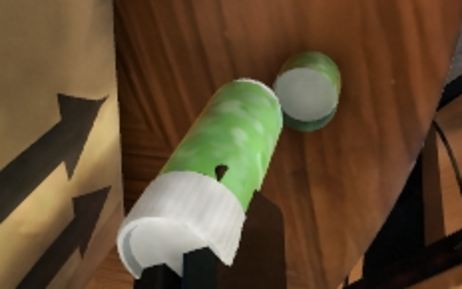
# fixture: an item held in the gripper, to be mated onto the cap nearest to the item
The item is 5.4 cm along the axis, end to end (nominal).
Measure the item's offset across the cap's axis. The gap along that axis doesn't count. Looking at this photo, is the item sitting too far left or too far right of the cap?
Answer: It's sitting too far left.

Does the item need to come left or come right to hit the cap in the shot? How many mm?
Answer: Right, 11.7 mm

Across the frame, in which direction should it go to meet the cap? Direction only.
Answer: right
